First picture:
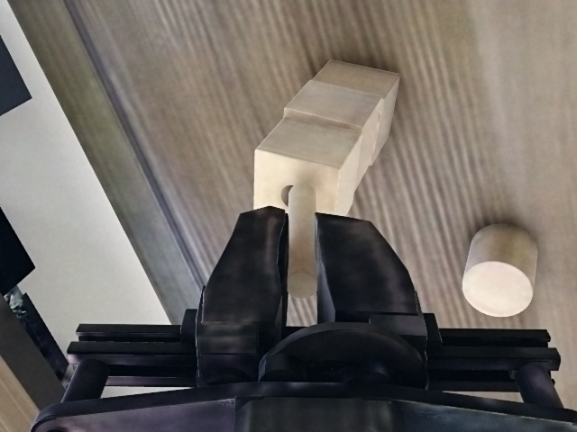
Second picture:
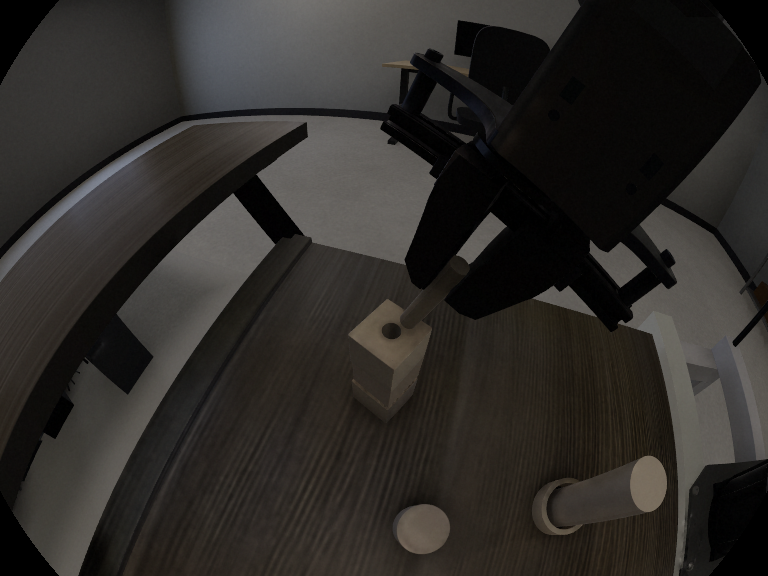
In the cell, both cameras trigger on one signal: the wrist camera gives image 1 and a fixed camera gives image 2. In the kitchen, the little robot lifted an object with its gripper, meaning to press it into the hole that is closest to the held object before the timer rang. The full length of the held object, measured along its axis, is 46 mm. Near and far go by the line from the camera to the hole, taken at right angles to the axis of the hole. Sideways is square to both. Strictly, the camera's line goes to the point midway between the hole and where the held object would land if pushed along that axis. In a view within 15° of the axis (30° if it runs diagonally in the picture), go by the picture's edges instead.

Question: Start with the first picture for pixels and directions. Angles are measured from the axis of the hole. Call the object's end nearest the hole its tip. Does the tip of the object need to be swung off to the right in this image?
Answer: Yes.
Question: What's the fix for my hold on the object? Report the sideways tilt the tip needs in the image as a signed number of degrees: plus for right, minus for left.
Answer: 16°
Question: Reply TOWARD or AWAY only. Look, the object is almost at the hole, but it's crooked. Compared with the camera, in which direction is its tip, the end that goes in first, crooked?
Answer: AWAY
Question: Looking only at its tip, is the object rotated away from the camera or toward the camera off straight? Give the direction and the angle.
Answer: Away from the camera, 12°
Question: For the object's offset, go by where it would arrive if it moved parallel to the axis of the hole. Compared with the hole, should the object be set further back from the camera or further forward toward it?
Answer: Further back
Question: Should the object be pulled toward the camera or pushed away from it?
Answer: pushed
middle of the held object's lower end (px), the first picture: [302, 194]
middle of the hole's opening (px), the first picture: [294, 197]
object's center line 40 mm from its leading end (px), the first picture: [302, 270]
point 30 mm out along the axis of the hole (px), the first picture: [258, 249]
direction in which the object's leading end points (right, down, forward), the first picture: [0.02, -0.53, 0.85]
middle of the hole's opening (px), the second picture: [391, 330]
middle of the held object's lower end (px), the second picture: [407, 321]
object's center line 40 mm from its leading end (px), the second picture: [451, 274]
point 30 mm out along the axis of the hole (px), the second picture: [396, 288]
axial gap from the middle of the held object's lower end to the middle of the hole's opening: 5.6 mm
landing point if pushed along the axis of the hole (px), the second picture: [406, 328]
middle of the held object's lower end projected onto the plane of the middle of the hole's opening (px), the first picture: [308, 185]
